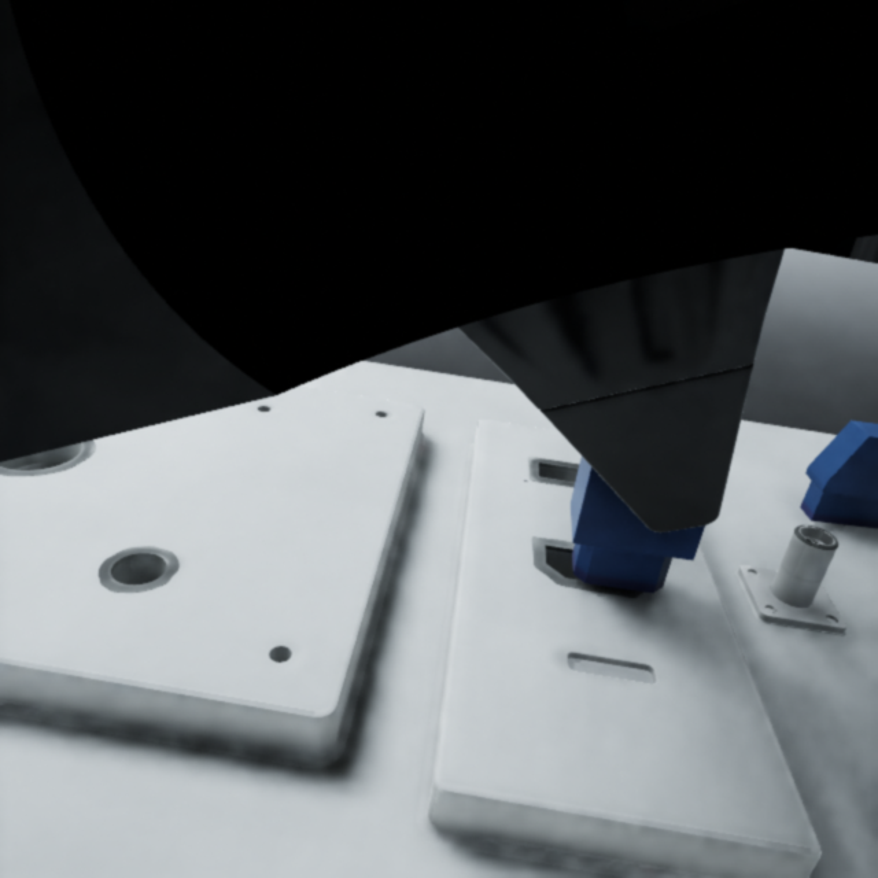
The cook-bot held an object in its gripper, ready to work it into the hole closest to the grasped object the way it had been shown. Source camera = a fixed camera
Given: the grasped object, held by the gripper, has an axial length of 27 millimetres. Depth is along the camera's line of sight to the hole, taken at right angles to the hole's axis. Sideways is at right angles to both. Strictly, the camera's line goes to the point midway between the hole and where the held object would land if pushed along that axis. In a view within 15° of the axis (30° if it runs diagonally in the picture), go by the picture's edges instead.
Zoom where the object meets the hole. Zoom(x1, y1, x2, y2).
zoom(530, 450, 790, 710)
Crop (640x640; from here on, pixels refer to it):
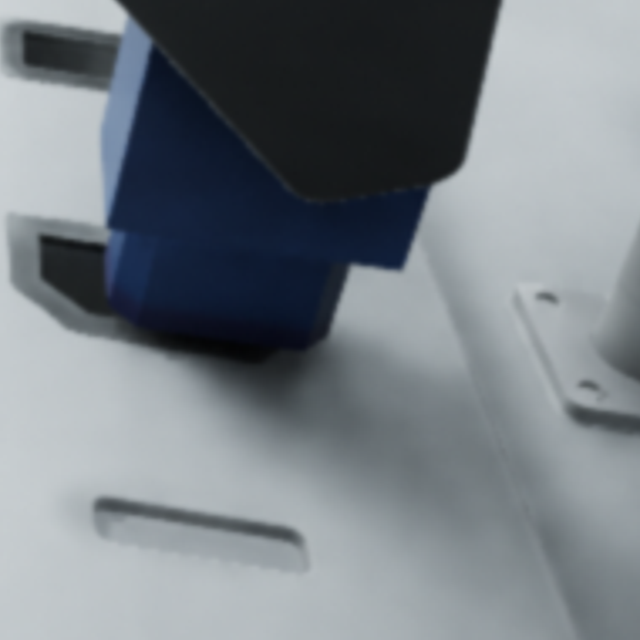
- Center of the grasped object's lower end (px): (214,304)
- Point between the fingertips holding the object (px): (340,108)
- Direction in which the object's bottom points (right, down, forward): [-0.09, 0.86, 0.51]
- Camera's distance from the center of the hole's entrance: 14.5 cm
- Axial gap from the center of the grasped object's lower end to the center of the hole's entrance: 1.5 mm
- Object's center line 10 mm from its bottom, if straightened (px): (246,197)
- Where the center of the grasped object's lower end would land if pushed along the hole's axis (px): (209,320)
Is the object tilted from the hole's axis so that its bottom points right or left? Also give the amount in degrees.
0 degrees
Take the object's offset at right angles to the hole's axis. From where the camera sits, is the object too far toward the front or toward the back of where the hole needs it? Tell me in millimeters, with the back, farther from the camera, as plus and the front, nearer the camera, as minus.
-2.1 mm
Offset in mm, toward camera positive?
2.1 mm
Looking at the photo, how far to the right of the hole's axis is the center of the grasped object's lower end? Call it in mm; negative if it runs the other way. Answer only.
+4.7
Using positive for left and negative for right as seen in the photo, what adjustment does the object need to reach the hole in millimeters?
+4.7 mm
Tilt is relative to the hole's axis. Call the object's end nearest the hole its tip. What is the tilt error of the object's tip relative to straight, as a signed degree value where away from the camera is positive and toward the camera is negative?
+4°
